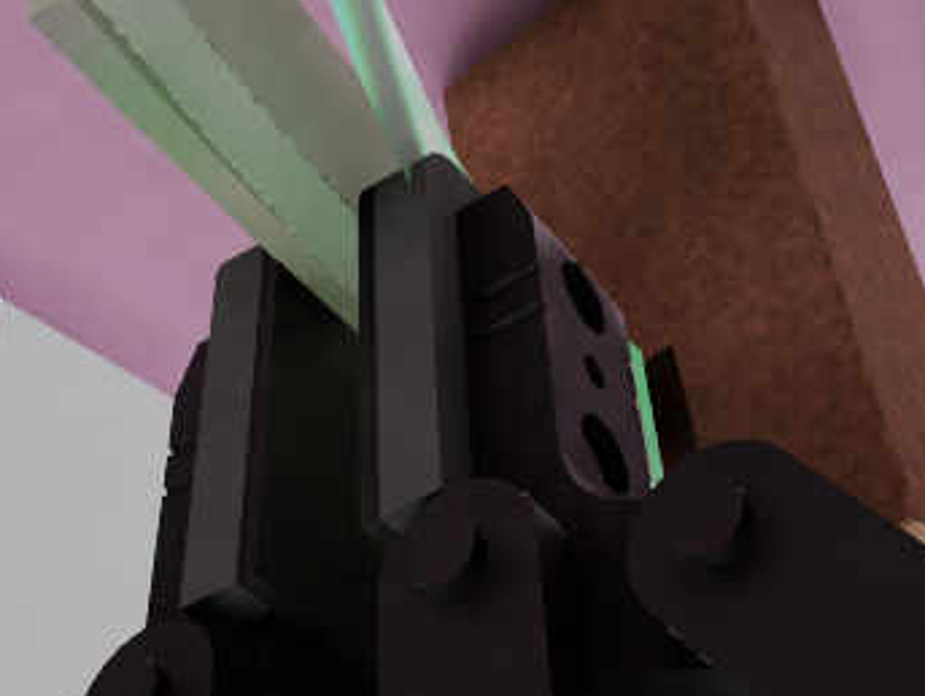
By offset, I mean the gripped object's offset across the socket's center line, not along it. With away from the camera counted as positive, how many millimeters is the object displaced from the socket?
-2 mm
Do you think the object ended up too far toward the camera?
Yes
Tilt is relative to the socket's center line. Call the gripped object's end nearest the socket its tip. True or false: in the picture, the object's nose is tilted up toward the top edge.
False
